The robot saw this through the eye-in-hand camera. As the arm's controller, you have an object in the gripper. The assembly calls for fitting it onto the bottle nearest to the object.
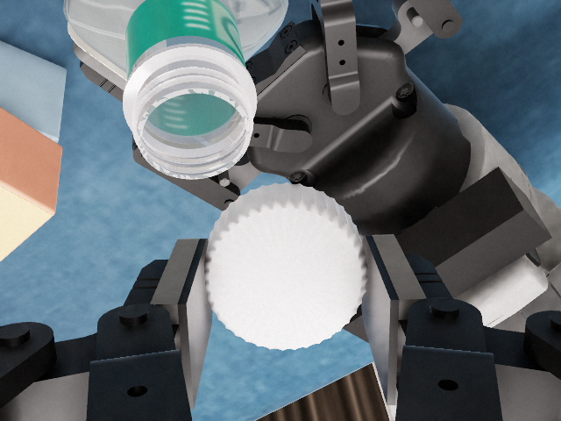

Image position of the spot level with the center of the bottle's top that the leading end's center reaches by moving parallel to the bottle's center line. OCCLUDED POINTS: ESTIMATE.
(261, 154)
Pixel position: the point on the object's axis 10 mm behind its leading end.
(285, 272)
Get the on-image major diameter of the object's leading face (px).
155 px
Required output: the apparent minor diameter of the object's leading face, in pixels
142 px
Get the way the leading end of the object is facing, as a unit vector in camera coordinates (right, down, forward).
[-0.01, -0.32, 0.95]
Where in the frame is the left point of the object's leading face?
(208, 266)
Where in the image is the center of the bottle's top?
(194, 136)
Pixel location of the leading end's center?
(284, 255)
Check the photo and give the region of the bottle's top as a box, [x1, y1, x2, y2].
[137, 88, 250, 179]
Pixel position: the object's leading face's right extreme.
(361, 244)
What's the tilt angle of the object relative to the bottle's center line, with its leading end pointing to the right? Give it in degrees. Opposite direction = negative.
+6
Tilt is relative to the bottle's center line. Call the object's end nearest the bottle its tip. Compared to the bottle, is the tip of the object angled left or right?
Right.
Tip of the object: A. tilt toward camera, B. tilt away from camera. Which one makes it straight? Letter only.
A
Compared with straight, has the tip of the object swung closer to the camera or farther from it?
farther
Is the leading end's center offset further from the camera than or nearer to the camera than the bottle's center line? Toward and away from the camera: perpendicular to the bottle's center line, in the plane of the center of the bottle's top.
Further
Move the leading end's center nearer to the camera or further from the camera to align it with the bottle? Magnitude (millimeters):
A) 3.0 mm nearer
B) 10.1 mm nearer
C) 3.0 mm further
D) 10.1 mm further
B
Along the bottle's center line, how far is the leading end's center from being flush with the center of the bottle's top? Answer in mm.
38.1 mm
